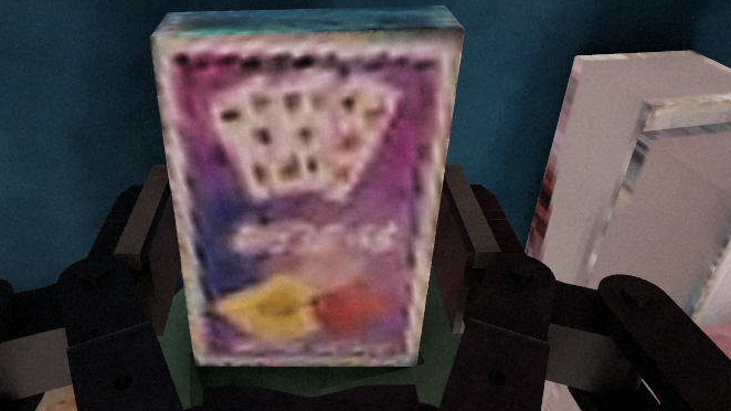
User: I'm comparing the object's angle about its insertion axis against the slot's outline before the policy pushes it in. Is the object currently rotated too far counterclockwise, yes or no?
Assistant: No.

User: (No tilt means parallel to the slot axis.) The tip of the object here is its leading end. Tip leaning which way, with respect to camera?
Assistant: Toward the camera.

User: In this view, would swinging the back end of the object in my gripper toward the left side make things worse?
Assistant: No

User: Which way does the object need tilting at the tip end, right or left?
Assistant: Right

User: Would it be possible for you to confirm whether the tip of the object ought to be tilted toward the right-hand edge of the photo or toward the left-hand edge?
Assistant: It ought to be tilted toward the right-hand edge.

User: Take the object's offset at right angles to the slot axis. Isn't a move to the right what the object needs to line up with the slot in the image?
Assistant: No

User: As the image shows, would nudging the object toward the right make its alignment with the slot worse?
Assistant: Yes

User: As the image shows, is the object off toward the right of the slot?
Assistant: Yes
